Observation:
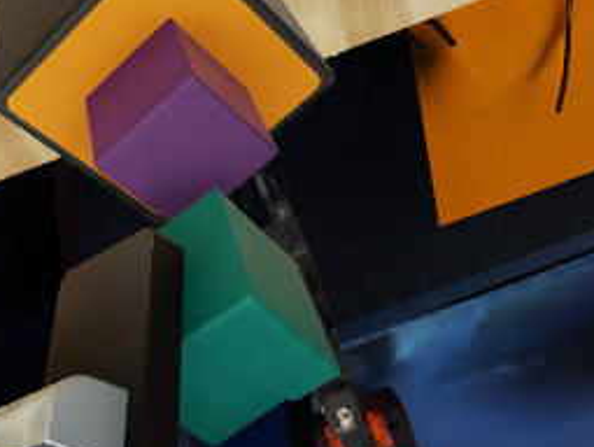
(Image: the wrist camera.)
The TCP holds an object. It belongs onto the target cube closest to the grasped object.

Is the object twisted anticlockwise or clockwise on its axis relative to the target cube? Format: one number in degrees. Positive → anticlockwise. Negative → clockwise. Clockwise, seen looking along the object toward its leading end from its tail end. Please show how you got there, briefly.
Across its leading end, its midline runs from [146, 302] to [258, 226]
Matched to the target cube, that would run from [150, 304] to [255, 223]
So it's rolled about 4° clockwise
So: -4
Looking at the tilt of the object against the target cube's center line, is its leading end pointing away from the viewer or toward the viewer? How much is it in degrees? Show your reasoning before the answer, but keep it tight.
If it were straight, the object would be seen about 44° from end-on
It's seen about 45° from end-on
Its tail end leans 45 - 44 = 1° away from the viewer, so its leading end points toward the viewer
So: toward, 1°
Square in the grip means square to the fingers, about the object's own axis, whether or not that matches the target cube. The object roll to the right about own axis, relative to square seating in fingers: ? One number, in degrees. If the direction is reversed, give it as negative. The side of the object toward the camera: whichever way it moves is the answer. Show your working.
Across its leading end, its midline runs from [146, 302] to [258, 226]
Square in the fingers, that would run from [151, 305] to [254, 222]
So it's rolled about 5° to the right
So: 5
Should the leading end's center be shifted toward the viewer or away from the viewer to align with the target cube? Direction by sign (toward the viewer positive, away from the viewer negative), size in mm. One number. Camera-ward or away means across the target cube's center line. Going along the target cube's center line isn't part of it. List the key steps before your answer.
Leading end at [201, 265], target cube at [188, 160]
Gap along the axis ≈ 16.3 mm
Pushed straight on, it lands at [185, 208]
Its miss has a component of 44.9 px away from the viewer
Scale that way ≈ 4.17 px/mm
Offset = 44.9 / 4.17 = 10.8 mm
So: 10.8
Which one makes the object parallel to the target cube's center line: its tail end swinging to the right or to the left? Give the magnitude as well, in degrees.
right, 1°
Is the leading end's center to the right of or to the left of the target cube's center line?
left
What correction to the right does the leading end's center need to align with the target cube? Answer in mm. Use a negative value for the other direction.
3.2
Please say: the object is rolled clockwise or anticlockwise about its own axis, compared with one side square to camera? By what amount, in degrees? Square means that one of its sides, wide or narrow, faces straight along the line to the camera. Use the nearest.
anticlockwise, 27°
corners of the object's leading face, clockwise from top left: [100, 267], [215, 184], [297, 263], [189, 333]
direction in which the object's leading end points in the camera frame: [-0.13, -0.60, 0.79]
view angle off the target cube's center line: 36°
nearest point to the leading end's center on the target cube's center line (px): [205, 215]
